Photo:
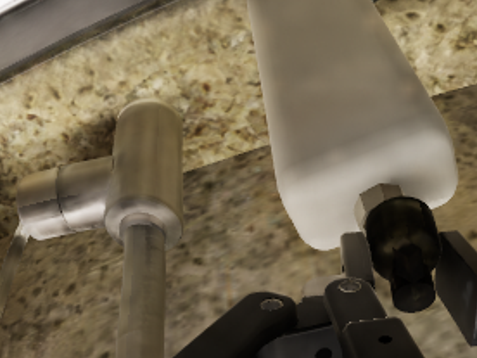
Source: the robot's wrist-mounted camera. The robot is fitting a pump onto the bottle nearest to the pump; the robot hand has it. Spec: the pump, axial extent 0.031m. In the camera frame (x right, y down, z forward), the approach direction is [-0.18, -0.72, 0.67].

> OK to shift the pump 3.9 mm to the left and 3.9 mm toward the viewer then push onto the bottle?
No. That move goes the wrong way. Swing the pump's back end 6 degrees to the right and 5 degrees away from the viewer, pivoting on its leading end. Shift the pump 3.9 mm to the left and 3.9 mm away from the viewer. Then guide it straight on.
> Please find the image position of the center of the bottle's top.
(386, 221)
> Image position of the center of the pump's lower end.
(399, 224)
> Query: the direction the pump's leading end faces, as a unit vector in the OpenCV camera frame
[-0.05, -0.69, 0.72]
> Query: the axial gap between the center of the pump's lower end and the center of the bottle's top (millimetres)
6.2
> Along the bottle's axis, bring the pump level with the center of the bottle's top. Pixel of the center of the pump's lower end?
(394, 211)
